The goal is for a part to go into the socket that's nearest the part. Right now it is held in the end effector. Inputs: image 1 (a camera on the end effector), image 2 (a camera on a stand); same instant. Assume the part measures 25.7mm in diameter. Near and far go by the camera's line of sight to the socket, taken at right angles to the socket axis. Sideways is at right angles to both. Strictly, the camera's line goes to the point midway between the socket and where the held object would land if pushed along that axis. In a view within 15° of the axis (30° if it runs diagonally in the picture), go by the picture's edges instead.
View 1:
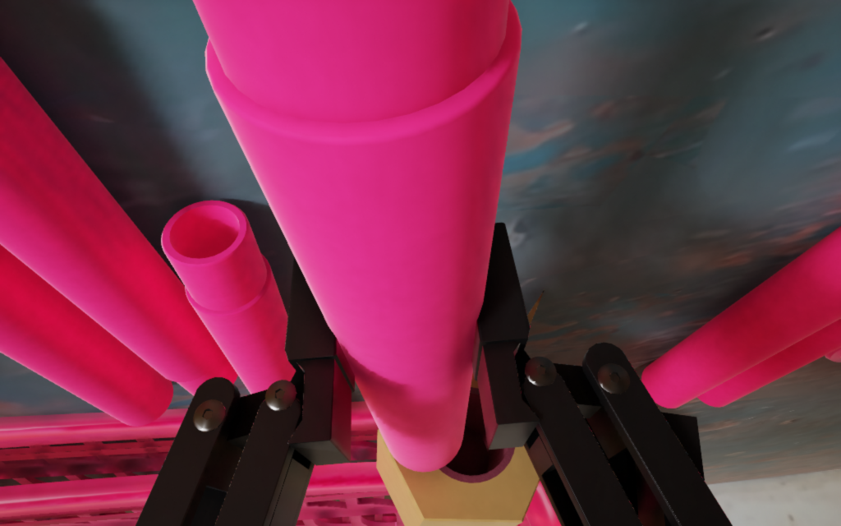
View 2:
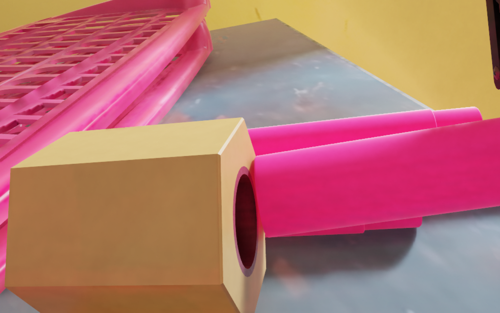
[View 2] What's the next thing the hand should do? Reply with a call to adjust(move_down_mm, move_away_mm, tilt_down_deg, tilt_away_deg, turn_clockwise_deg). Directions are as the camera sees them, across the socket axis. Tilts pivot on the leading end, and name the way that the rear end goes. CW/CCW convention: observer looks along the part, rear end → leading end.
adjust(7.0, -13.6, 6, -5, 0)
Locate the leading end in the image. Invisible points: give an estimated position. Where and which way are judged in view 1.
(424, 430)
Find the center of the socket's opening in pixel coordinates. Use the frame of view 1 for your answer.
(469, 432)
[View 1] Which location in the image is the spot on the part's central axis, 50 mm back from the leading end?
(416, 382)
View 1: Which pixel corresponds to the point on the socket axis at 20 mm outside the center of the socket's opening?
(480, 413)
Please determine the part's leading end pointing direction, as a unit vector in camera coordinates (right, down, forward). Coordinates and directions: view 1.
[0.04, 0.52, 0.86]
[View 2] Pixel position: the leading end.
(261, 196)
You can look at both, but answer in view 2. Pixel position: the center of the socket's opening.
(247, 220)
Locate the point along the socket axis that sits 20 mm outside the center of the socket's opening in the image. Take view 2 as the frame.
(317, 218)
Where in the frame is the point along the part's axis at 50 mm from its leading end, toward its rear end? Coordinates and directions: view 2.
(424, 172)
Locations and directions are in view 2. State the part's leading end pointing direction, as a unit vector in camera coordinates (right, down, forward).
[-0.98, 0.15, 0.12]
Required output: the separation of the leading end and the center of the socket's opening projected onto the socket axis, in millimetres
1.8 mm
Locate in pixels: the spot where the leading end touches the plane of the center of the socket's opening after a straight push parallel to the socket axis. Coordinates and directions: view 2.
(255, 196)
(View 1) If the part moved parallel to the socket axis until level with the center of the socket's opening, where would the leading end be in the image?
(423, 431)
